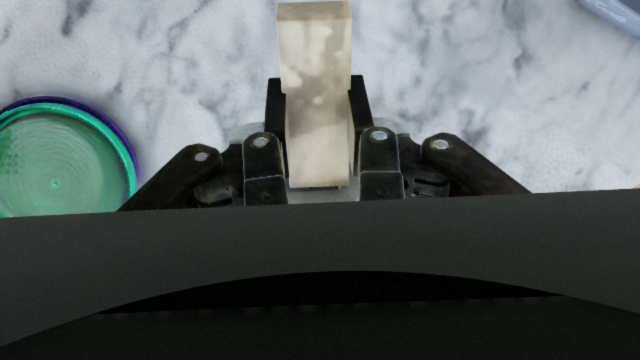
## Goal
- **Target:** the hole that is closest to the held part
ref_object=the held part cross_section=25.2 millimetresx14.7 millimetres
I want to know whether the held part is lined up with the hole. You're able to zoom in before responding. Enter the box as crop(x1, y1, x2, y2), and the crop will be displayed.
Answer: crop(210, 0, 510, 300)
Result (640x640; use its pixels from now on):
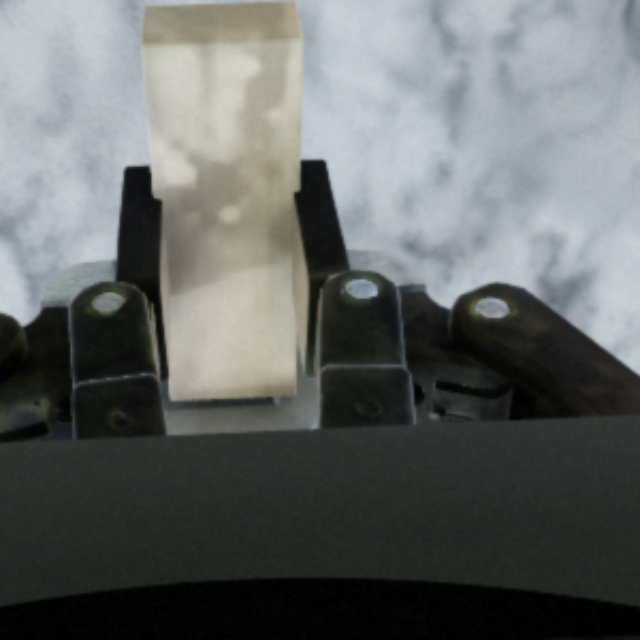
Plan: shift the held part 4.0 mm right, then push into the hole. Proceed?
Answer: No. That move goes the wrong way. Tilt the held part's rear end 4.4° closer to the camera, pivoting on its leading end. Move the held part 4.0 mm left. Then guide it straight in.
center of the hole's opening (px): [212, 379]
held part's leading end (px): [231, 375]
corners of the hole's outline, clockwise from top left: [147, 355], [273, 347], [280, 403], [147, 412]
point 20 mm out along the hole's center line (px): [208, 307]
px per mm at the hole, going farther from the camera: 3.5
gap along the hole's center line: 1.2 mm
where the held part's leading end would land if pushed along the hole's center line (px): [232, 379]
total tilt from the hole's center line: 4.4°
